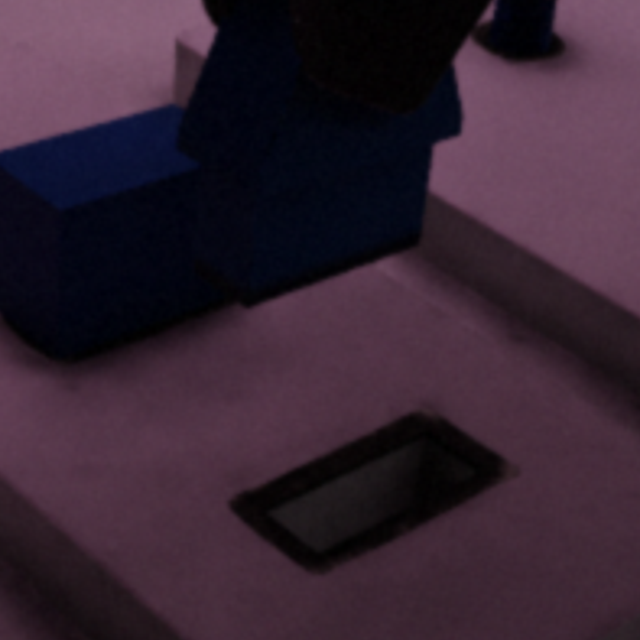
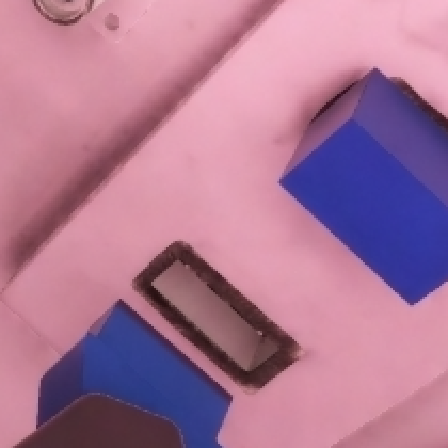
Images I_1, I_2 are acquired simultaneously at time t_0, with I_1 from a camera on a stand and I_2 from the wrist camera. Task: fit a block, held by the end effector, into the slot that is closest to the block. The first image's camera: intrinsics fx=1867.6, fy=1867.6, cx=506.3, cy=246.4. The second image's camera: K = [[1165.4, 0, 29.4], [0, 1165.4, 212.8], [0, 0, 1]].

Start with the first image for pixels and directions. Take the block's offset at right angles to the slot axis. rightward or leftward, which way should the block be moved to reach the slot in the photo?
rightward
